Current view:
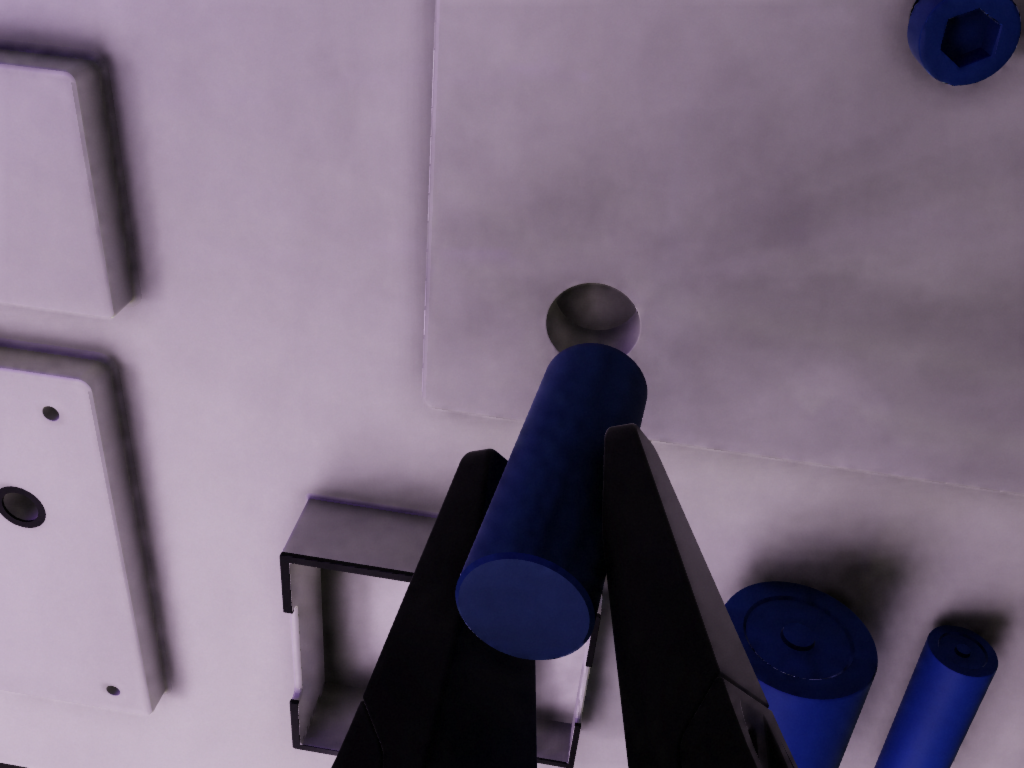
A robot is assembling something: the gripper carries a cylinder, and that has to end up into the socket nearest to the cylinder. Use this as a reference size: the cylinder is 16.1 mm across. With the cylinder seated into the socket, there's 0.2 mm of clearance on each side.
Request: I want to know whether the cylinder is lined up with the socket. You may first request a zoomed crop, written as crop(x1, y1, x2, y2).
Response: crop(420, 170, 930, 680)
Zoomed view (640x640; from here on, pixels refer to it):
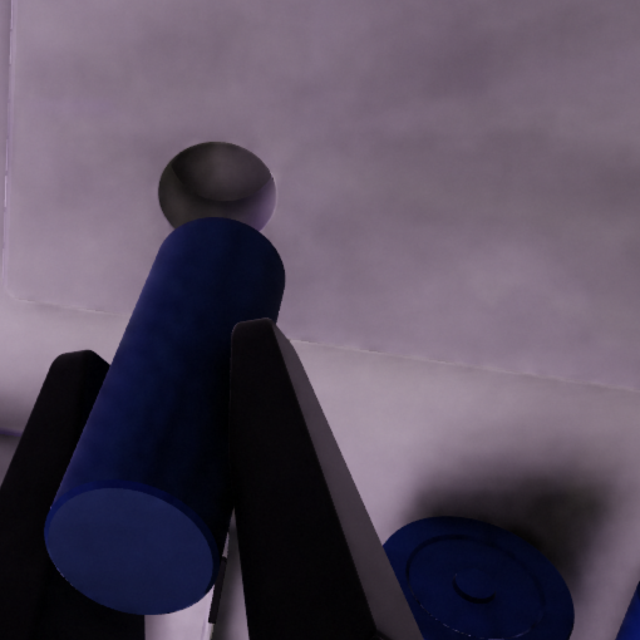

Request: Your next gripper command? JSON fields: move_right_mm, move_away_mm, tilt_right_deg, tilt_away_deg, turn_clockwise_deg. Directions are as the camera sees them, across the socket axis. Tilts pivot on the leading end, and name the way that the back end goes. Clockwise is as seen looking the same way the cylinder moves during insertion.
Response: {"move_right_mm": -1.8, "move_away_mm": 4.3, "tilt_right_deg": 6, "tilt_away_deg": 0, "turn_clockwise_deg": 0}
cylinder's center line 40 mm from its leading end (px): (151, 486)
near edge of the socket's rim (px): (224, 142)
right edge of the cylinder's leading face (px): (285, 285)
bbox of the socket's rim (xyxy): [158, 142, 275, 245]
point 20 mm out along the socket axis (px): (206, 268)
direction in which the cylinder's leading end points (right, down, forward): [0.24, -0.51, 0.83]
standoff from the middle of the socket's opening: 27.4 mm
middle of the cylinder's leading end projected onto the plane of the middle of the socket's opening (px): (233, 170)
